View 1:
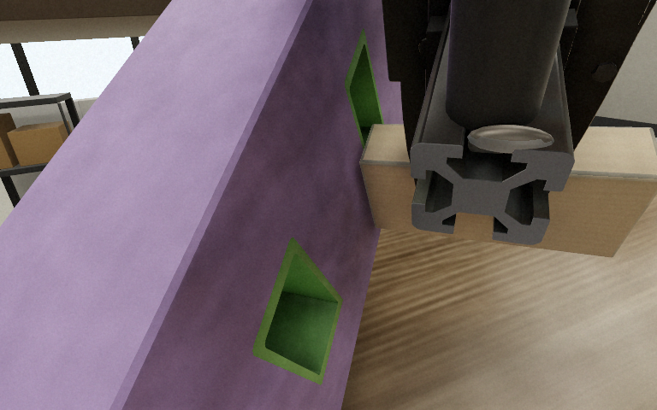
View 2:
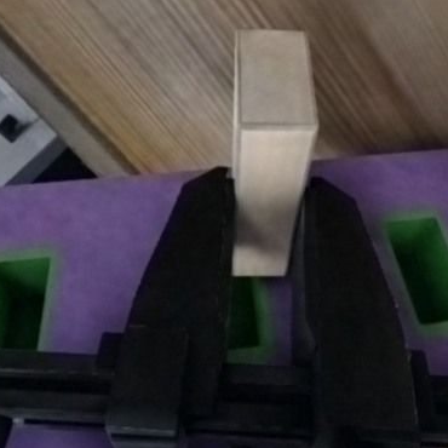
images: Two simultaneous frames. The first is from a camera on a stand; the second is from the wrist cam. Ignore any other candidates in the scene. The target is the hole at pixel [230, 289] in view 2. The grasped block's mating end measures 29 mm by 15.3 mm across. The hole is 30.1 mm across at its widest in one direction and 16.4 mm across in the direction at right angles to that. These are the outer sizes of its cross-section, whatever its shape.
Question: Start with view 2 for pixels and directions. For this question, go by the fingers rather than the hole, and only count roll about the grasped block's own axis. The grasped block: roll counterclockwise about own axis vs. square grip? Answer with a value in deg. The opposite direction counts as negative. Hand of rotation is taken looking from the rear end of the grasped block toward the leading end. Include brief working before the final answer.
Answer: Across its leading end, its midline runs from (231, 229) to (283, 229)
Square in the fingers, that would run from (231, 227) to (283, 231)
So it's rolled about 4° counterclockwise
Answer: 4

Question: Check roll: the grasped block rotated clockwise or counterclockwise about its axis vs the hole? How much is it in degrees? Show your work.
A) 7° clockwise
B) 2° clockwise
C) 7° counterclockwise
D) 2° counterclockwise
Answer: Across its leading end, its midline runs from (231, 229) to (283, 229)
Matched to the hole, that would run from (231, 232) to (283, 227)
So it's rolled about 7° clockwise
Answer: A

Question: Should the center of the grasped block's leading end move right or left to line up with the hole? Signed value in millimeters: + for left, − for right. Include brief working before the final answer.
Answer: Leading end at (257, 229), hole at (230, 289)
Gap along the axis ≈ 0.4 mm
Pushed straight in, it lands at (257, 230)
Its miss has a component of 23.1 px right
Scale that way ≈ 3.63 px/mm
Offset = 23.1 / 3.63 = 6.4 mm
Answer: 6.4

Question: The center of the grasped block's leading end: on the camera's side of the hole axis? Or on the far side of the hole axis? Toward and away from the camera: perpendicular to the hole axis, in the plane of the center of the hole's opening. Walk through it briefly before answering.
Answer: View 2: leading end at (257, 229), hole at (230, 289)
View 1: leading end at (373, 178), hole at (368, 111)
Let g be the gap along the axis, d the offset away from view 2's camera, and s the offset to the right in view 2
s ≈ 6.4 mm
In view 2 it looks 16.5 mm out along the axis: 0.41 g + 0.91 d - 0.05 s = 16.5
In view 1 it looks 1.8 mm out along the axis: 0.96 g + 0.16 d - 0.23 s = 1.8
Solving: g = 0.4 mm, d = 18.3 mm
Answer: far side

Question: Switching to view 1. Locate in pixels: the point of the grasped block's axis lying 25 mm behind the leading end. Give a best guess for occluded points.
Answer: (465, 185)

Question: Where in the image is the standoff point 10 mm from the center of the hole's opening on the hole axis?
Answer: (406, 111)

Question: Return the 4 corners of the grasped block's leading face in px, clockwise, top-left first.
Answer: (371, 122), (384, 190), (374, 228), (357, 162)

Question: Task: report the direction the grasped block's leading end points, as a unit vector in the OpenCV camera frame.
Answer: [-0.93, -0.10, 0.37]

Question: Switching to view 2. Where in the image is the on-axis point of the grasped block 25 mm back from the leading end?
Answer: (263, 178)

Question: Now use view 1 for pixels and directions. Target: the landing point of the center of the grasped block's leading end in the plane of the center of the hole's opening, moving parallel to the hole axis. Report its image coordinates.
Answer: (371, 178)
